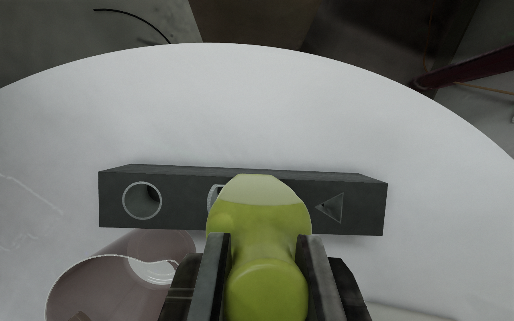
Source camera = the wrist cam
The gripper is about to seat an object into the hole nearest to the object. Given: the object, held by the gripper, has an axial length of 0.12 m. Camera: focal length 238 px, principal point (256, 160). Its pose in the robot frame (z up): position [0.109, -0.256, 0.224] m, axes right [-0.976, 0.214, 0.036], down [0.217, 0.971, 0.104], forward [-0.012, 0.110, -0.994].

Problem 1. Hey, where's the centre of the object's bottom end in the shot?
(254, 188)

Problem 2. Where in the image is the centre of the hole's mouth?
(239, 204)

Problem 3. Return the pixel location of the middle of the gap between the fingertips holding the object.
(261, 258)

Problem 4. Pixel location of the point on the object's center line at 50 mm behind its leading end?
(256, 210)

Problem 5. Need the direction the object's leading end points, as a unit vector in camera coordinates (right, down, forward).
[-0.04, -0.11, 0.99]

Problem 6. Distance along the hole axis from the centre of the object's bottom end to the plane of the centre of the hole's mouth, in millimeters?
Hard to tell at this size: probably 0 to 12 mm. A closer look would settle it.

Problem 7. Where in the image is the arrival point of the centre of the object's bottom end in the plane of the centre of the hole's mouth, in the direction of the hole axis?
(254, 188)

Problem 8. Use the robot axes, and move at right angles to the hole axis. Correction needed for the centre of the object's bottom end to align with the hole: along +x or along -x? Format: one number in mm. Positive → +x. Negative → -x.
13.8

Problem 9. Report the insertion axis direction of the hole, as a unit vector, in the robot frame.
[0.00, 0.00, -1.00]

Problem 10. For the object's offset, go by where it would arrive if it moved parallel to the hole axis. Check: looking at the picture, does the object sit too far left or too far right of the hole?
Too far right

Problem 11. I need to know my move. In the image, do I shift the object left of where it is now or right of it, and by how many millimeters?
Left of it, 11.4 mm

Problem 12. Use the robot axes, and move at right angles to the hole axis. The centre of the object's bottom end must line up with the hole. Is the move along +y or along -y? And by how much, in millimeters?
+y, 9.4 mm

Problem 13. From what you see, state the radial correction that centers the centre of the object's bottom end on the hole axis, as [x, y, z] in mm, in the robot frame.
[13.8, 9.4, 0.0]

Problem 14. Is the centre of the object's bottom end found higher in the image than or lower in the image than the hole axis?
higher

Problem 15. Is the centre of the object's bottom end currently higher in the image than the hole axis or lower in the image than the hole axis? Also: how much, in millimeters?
higher, 12.2 mm
